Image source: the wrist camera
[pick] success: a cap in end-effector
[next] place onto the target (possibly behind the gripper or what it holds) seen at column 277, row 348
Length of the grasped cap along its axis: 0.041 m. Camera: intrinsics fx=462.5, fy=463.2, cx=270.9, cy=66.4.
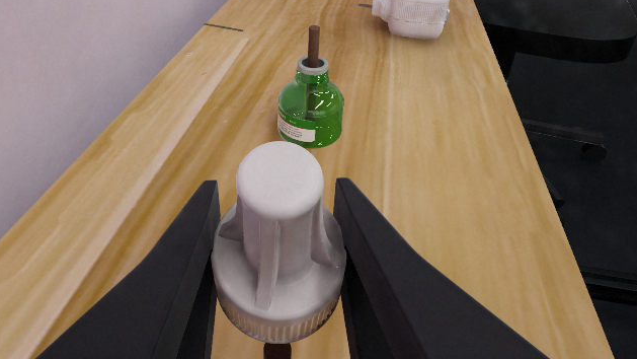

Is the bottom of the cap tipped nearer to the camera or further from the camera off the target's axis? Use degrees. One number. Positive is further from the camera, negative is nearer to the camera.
15.7
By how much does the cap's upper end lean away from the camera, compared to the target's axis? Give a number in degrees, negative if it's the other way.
-15.7
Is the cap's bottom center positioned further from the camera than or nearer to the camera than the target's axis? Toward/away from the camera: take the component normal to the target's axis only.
further
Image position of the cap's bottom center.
(278,272)
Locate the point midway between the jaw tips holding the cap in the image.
(276,198)
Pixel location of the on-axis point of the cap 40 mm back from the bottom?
(279,177)
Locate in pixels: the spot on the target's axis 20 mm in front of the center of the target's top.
(278,297)
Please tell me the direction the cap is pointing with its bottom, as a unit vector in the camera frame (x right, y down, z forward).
[0.00, 0.72, 0.69]
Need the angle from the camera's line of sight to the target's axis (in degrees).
30.5°
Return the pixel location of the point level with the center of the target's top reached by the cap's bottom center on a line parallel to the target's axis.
(277,341)
